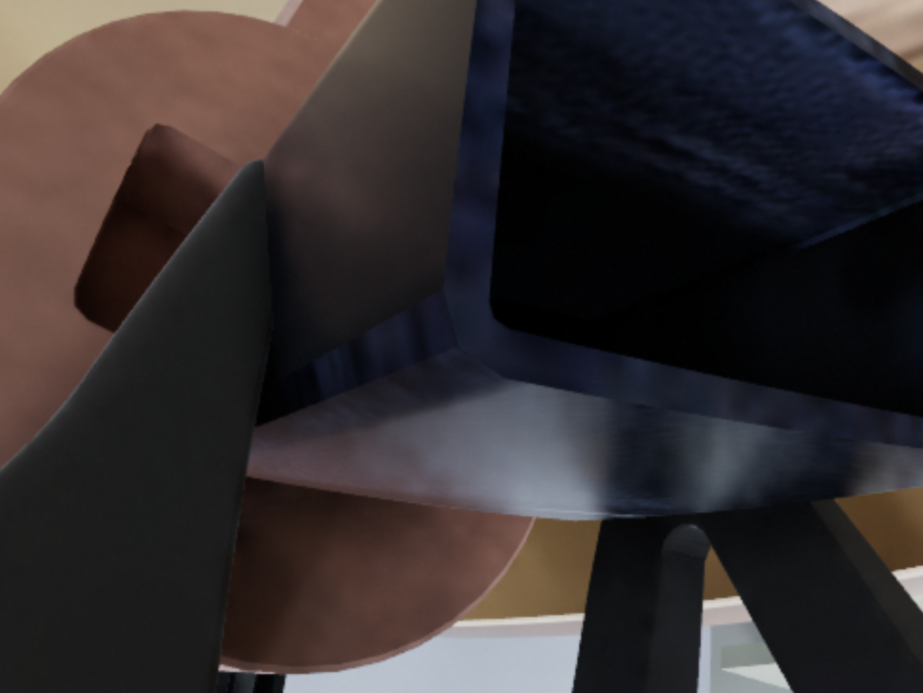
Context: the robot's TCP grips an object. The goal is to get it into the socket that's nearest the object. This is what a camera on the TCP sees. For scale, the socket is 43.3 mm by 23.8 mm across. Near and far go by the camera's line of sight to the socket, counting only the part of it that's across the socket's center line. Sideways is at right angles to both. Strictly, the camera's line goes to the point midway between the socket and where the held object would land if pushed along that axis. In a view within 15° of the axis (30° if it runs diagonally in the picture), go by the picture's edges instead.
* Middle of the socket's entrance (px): (298, 301)
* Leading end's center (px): (411, 382)
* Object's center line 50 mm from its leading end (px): (850, 209)
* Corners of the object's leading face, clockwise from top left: (218, 212), (594, 315), (586, 522), (171, 462)
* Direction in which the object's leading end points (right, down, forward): [-0.54, 0.32, 0.78]
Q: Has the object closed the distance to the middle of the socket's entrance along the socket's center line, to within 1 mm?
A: No
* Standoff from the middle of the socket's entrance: 9 mm
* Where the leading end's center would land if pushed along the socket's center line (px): (364, 405)
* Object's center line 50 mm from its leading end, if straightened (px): (893, 123)
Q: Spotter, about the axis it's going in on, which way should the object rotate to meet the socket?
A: Clockwise
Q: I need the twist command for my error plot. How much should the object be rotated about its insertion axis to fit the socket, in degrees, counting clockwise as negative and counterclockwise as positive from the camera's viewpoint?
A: -8.9°
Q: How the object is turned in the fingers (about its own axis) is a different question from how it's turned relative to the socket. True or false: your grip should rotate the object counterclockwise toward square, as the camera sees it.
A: False
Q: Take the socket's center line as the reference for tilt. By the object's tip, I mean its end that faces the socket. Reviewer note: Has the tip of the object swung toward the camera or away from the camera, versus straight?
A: The tip has swung 13.6° away from the camera.
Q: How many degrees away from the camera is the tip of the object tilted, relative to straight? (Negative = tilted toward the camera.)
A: 13.6°
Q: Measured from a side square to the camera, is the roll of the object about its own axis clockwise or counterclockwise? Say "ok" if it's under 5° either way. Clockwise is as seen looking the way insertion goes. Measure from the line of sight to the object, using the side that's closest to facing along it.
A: Clockwise
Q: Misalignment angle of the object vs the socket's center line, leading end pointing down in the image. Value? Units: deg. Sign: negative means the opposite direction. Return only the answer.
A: -1.3
